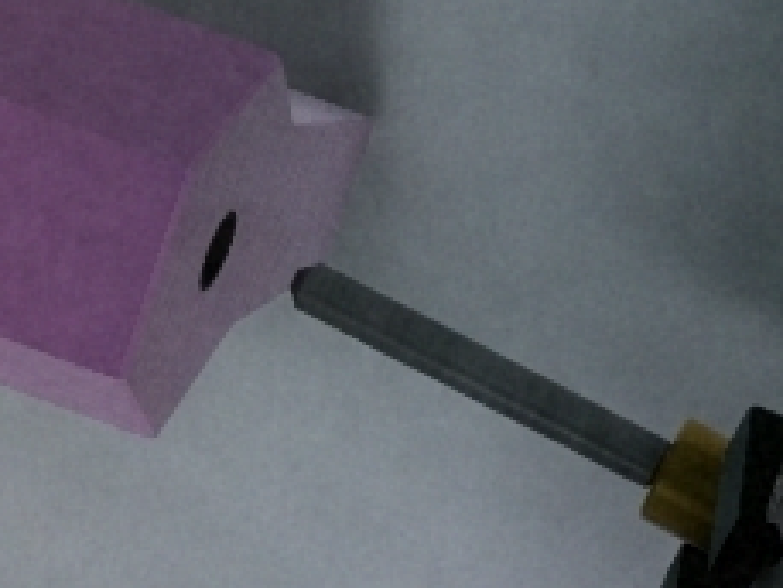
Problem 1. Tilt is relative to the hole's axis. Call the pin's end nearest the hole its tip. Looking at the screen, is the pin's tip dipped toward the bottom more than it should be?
No
